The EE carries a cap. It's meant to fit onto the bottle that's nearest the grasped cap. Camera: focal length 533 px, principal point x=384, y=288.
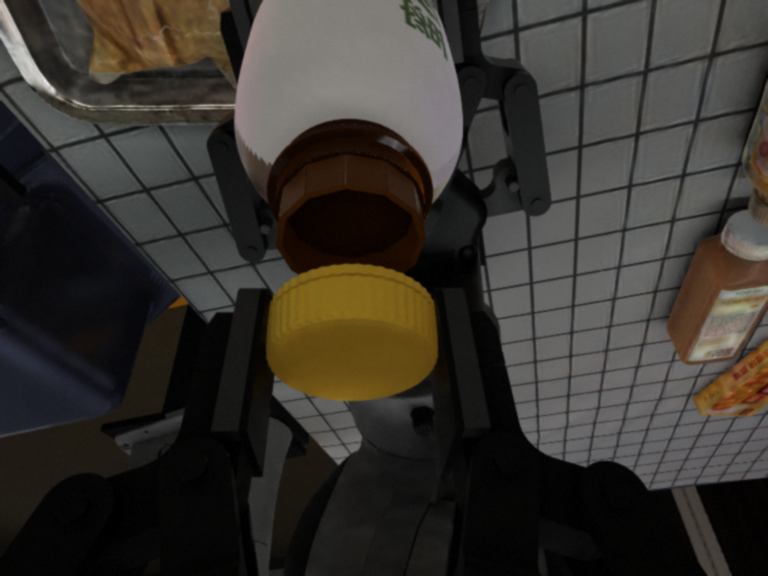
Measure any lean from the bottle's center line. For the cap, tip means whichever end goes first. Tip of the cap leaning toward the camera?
Yes

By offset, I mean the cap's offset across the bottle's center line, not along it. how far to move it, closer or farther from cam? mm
closer, 15.9 mm

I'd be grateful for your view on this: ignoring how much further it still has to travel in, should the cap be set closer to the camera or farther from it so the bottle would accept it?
closer

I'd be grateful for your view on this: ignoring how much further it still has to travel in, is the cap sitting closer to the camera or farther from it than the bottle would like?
farther
